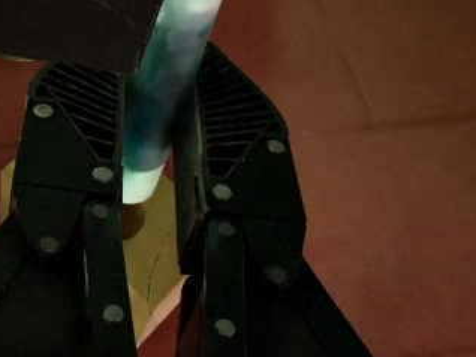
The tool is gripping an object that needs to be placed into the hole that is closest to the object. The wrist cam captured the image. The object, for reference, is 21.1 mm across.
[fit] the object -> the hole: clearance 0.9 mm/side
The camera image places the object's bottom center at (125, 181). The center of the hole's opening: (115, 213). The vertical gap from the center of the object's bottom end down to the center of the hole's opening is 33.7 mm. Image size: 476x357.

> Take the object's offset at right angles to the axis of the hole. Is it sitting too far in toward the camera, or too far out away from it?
Too far in toward the camera

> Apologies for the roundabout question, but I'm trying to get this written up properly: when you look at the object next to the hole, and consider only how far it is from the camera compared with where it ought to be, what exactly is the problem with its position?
It's too close to the camera

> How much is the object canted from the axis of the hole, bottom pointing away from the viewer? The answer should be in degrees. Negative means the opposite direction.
-10
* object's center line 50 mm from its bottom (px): (159, 64)
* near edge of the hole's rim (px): (106, 239)
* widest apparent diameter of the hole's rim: 61 px
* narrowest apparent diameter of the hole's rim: 53 px
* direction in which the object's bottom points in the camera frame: [-0.18, 0.68, 0.71]
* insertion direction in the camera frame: [-0.16, 0.55, 0.82]
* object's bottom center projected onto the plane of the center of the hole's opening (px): (110, 228)
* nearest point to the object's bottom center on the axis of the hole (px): (129, 165)
